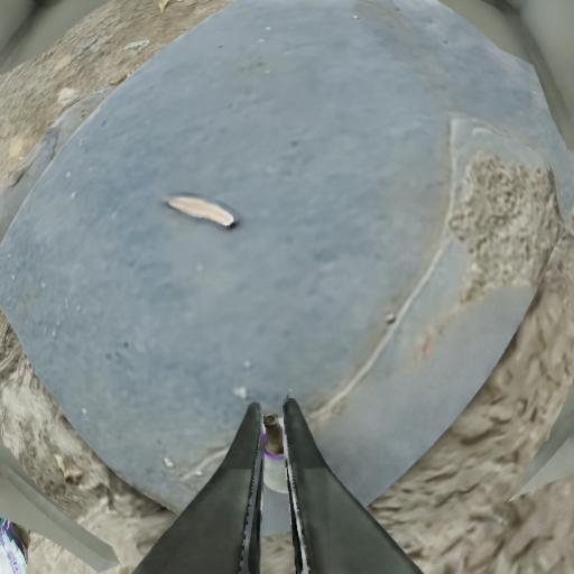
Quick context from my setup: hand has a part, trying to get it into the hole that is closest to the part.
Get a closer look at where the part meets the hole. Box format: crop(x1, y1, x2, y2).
crop(200, 400, 320, 520)
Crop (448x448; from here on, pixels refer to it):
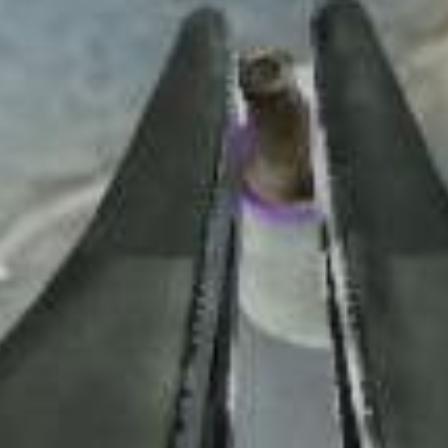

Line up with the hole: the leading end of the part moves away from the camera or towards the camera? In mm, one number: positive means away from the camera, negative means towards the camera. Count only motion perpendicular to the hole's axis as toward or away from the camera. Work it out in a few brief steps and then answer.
Leading end at (293, 170), hole at (291, 156)
Gap along the axis ≈ 11.9 mm
Pushed straight in, it lands at (306, 213)
Its miss has a component of 59.0 px towards the camera
Scale that way ≈ 7.14 px/mm
Offset = 59.0 / 7.14 = 8.3 mm
Answer: 8.3

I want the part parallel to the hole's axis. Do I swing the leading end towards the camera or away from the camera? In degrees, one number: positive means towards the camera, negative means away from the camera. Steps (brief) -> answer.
Leading end at (293, 170)
20 mm back along its center line: (267, 79)
If it were straight, that would be at (266, 80)
The difference has a component of 0.2 px away from the camera
At about 8.59 px/mm, that's 0.2 / 8.59 = 0.0 mm
Its rear end leans asin(0.0 / 20) = 0° that way
Answer: 0

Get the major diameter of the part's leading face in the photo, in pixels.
91 px

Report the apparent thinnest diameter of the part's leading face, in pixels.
77 px

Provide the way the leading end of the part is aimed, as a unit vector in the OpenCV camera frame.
[0.10, 0.84, 0.53]

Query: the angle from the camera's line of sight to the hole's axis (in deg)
28°
